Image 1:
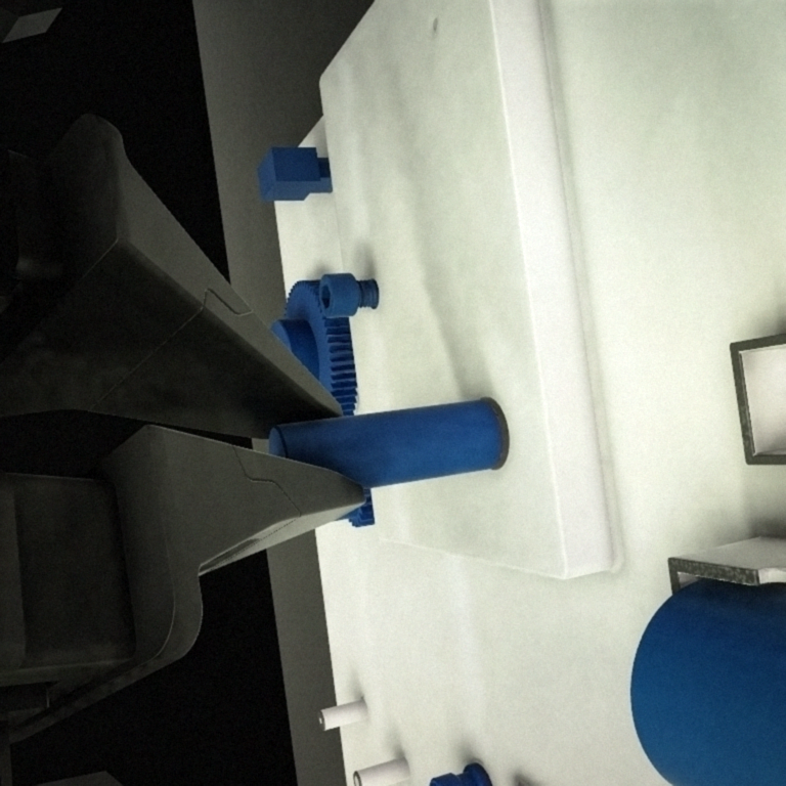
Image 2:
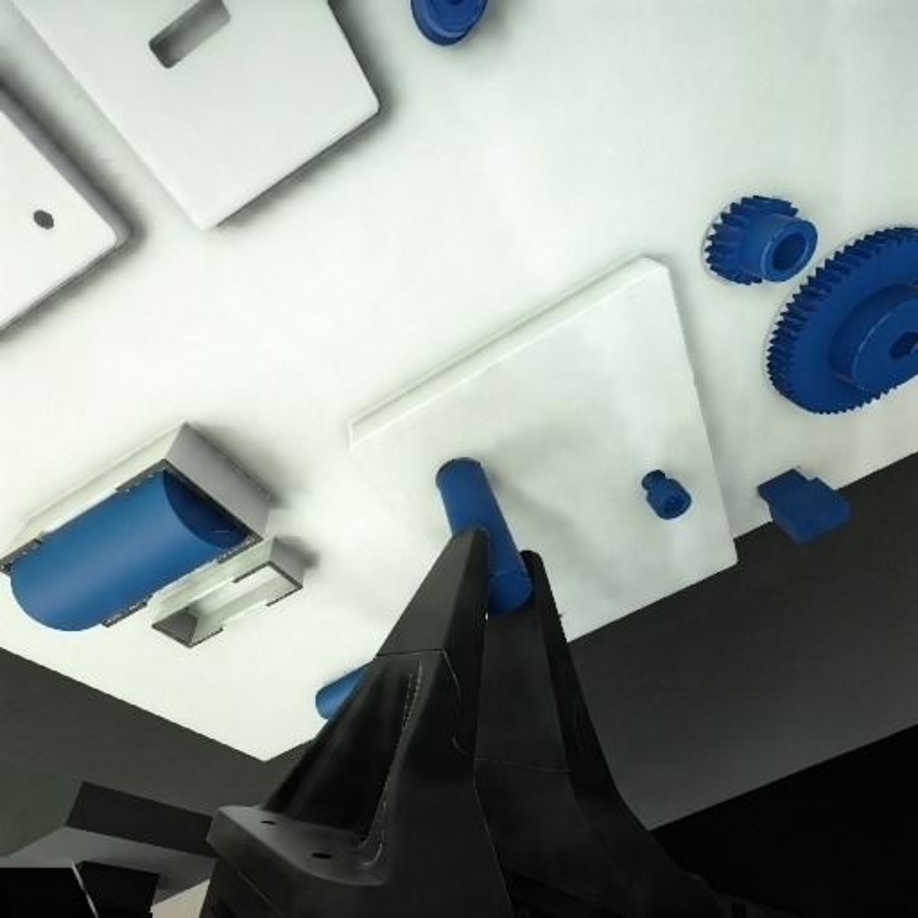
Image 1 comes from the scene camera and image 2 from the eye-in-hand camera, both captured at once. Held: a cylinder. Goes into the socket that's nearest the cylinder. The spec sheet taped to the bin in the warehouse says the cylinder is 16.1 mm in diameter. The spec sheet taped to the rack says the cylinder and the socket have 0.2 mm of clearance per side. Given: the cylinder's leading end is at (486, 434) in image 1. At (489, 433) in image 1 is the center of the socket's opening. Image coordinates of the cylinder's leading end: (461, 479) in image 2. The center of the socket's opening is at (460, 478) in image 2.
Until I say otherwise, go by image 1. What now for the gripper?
It's lined up and straight, so push it straight in.
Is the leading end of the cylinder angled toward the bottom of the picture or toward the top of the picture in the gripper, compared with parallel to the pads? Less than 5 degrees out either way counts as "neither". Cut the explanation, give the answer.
neither
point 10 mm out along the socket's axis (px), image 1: (450, 438)
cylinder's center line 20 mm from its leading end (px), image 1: (406, 445)
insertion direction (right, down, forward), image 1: [0.91, -0.10, 0.39]
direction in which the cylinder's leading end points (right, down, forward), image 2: [-0.20, -0.55, 0.81]
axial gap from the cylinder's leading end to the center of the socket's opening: 0.7 mm
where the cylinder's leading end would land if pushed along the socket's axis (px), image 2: (461, 478)
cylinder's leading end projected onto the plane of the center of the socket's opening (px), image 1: (489, 433)
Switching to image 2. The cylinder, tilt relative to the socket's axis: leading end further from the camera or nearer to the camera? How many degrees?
1 degree further
